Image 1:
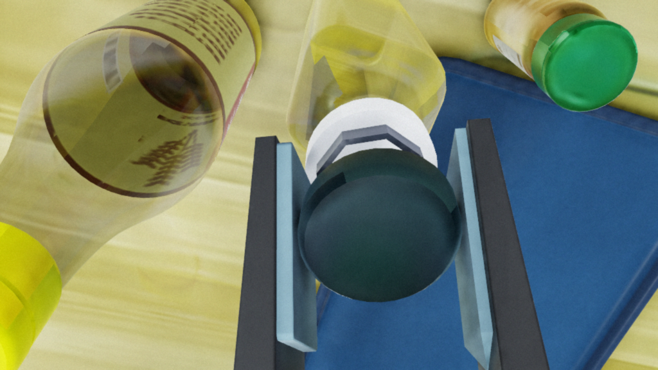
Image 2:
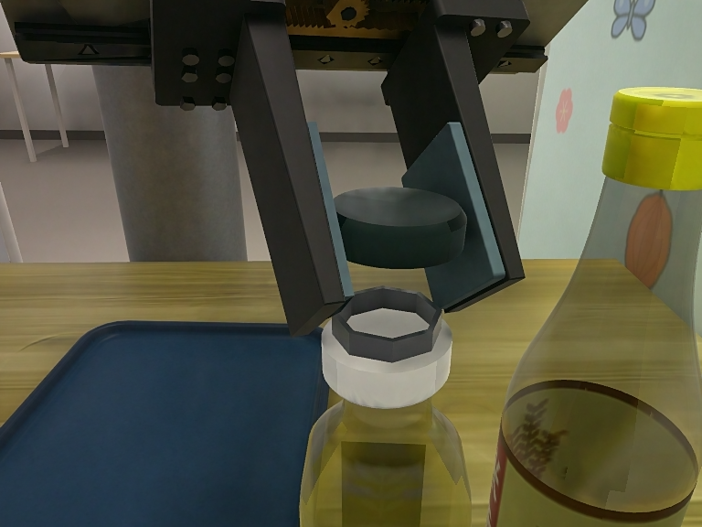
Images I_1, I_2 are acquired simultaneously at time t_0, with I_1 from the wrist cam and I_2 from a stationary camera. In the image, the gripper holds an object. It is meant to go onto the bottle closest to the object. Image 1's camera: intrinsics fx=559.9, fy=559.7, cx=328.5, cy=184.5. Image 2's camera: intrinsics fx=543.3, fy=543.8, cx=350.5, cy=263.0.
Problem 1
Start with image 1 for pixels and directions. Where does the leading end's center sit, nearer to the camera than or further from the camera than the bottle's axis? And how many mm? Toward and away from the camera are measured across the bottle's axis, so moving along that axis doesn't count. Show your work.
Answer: Image 1: leading end at (378, 218), bottle at (372, 185)
Image 2: leading end at (392, 242), bottle at (387, 311)
Let g be the gap along the axis, d the offset away from image 1's camera, and s the offset to the right in image 1
s ≈ 0.2 mm
In image 1 it looks 6.9 mm out along the axis: 0.46 g + 0.89 d = 6.9
In image 2 it looks 15.5 mm out along the axis: 0.87 g + 0.44 d - 0.24 s = 15.5
Solving: g = 18.9 mm, d = -2.0 mm
So: nearer, 2.0 mm
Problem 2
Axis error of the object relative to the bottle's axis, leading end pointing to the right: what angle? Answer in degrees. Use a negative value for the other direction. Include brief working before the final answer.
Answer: Leading end at (378, 218)
10 mm back along its center line: (378, 245)
If it were straight, that would be at (382, 245)
The difference has a component of 3.2 px to the left
At about 5.32 px/mm, that's 3.2 / 5.32 = 0.6 mm
Its tail end leans asin(0.6 / 10) = 3° that way, so its leading end points to the right
So: 3
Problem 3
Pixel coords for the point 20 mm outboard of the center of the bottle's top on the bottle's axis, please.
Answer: (378, 229)
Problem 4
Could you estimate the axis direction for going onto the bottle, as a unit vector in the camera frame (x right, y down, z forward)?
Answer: [0.01, -0.45, 0.89]
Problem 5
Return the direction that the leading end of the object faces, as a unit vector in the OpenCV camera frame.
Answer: [0.07, -0.45, 0.89]
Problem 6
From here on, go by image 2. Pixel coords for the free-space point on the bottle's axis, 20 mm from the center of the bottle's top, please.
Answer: (389, 235)
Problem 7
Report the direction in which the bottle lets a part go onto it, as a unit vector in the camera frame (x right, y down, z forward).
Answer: [0.00, 0.91, 0.42]
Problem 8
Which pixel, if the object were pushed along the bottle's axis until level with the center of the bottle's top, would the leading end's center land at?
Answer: (390, 315)
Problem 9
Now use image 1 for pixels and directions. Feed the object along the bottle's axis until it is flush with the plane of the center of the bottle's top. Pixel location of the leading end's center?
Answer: (372, 178)
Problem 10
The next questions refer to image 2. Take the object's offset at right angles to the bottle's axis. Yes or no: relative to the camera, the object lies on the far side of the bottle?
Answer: No
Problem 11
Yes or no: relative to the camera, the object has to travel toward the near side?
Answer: No
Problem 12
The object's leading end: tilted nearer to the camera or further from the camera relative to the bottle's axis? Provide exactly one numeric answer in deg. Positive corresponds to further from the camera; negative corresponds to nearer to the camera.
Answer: -1
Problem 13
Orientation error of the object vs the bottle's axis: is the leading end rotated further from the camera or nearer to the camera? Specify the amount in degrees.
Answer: nearer, 1°
